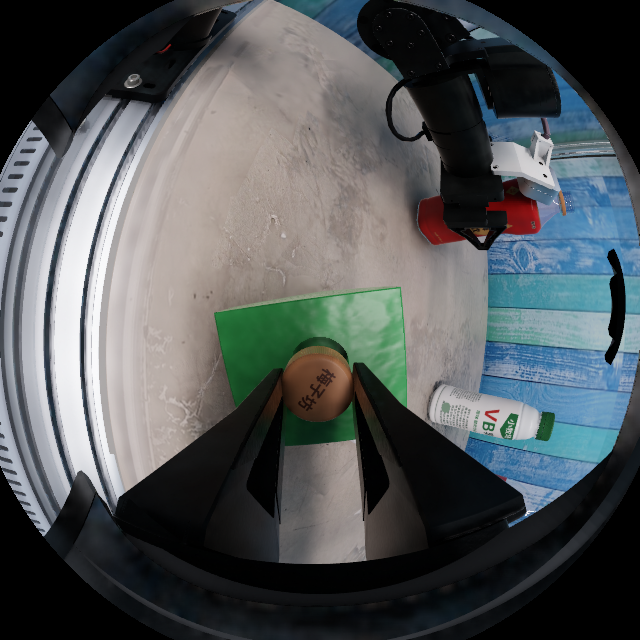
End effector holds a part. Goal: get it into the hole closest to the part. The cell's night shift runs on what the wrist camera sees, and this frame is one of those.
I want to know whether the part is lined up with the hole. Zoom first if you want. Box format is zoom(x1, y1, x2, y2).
zoom(260, 310, 380, 430)
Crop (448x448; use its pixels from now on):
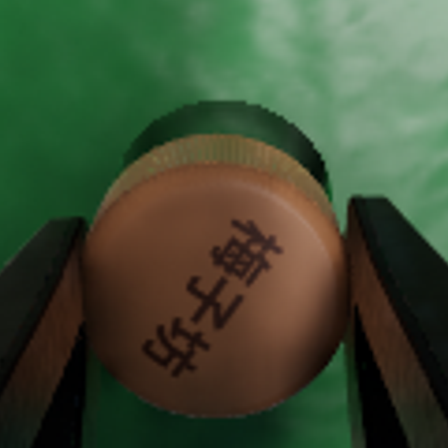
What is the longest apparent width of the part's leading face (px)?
250 px
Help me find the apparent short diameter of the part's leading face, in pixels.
233 px
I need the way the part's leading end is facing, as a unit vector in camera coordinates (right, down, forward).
[0.01, -0.09, 1.00]
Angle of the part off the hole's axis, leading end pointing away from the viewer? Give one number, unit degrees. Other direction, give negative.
4
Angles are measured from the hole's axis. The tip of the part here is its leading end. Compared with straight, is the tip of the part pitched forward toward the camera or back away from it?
The tip is pitched back away from the camera.
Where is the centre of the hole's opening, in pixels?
(222, 208)
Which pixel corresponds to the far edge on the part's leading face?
(210, 367)
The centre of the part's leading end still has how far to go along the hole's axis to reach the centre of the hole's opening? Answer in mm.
23.8 mm
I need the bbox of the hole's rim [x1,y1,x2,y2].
[112, 100, 332, 307]
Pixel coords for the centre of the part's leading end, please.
(216, 255)
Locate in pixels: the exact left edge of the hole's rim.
(111, 201)
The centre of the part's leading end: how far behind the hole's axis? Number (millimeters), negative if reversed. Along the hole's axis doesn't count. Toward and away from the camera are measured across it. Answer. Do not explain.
-2.3
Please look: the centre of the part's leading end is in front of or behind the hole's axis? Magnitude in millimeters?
In front, 2.3 mm
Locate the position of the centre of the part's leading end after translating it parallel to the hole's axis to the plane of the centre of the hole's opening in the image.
(219, 193)
